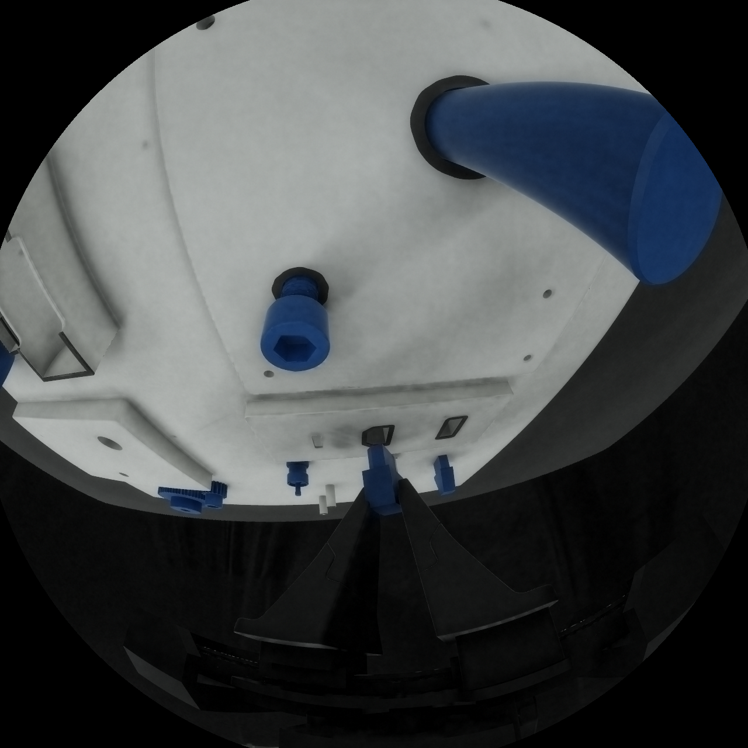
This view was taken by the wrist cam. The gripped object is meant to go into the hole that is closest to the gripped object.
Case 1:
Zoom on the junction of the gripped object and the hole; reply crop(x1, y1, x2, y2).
crop(300, 420, 430, 550)
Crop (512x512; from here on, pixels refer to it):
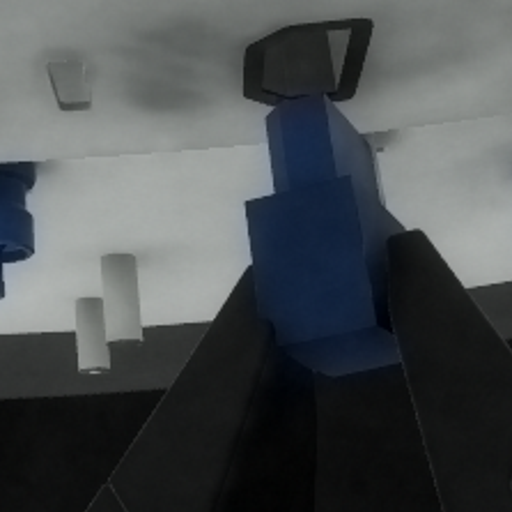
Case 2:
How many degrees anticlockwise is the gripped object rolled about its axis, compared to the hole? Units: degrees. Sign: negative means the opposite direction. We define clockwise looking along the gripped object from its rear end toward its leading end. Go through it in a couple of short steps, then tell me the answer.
Across its leading end, its midline runs from (284, 136) to (348, 119)
Matched to the hole, that would run from (282, 131) to (349, 124)
So it's rolled about 22° anticlockwise
So: 22
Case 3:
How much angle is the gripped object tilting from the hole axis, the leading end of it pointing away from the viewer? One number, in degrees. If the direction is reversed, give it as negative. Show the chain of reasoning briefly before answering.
Leading end at (316, 127)
20 mm back along its center line: (341, 290)
If it were straight, that would be at (342, 292)
The difference has a component of 2.0 px toward the viewer
At about 1.89 px/mm, that's 2.0 / 1.89 = 1.1 mm
Its rear end leans asin(1.1 / 20) = 3° that way, so its leading end points away from the viewer
So: 3
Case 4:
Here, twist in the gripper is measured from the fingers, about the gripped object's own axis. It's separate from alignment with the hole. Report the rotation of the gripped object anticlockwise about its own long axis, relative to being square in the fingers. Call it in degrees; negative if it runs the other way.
7
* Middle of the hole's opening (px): (304, 68)
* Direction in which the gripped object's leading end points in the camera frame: [-0.13, -0.75, 0.65]
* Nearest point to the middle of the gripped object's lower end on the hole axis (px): (312, 123)
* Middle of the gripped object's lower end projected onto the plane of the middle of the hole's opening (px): (307, 73)
